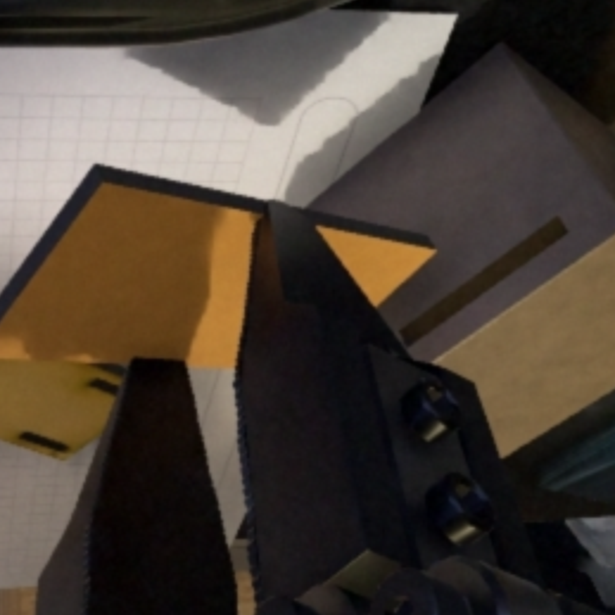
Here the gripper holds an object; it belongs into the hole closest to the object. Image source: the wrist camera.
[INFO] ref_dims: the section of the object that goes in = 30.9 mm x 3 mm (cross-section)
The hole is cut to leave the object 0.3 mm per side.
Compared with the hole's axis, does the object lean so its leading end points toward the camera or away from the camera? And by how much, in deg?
away, 7°

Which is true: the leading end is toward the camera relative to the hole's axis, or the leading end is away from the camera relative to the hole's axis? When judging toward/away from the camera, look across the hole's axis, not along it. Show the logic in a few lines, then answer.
Leading end at [366, 306], hole at [479, 284]
Gap along the axis ≈ 12.1 mm
Pushed straight in, it lands at [414, 330]
Its miss has a component of 34.5 px away from the camera
Scale that way ≈ 5.15 px/mm
Offset = 34.5 / 5.15 = 6.7 mm
Answer: away

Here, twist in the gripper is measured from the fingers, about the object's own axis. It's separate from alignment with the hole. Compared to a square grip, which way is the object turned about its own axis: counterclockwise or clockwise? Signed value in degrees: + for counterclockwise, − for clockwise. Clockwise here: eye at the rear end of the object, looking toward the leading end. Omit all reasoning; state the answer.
1

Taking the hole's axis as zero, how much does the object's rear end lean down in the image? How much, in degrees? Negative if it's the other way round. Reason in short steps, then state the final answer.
Leading end at [366, 306]
50 mm back along its center line: [109, 273]
If it were straight, that would be at [120, 180]
The difference has a component of 83.6 px down in the image
At about 7.84 px/mm, that's 83.6 / 7.84 = 10.7 mm
Its rear end leans asin(10.7 / 50) = 12° that way, so its leading end points up in the image
Answer: 12

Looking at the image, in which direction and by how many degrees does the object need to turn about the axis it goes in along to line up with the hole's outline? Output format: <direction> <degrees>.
clockwise 2

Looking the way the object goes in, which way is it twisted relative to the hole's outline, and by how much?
Counterclockwise, 2°

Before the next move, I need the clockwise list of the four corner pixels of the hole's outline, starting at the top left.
[398, 330], [557, 215], [569, 232], [406, 348]

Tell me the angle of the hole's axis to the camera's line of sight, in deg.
39°

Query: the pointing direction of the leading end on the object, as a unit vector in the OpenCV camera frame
[0.78, 0.18, 0.60]

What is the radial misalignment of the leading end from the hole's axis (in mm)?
13.2 mm
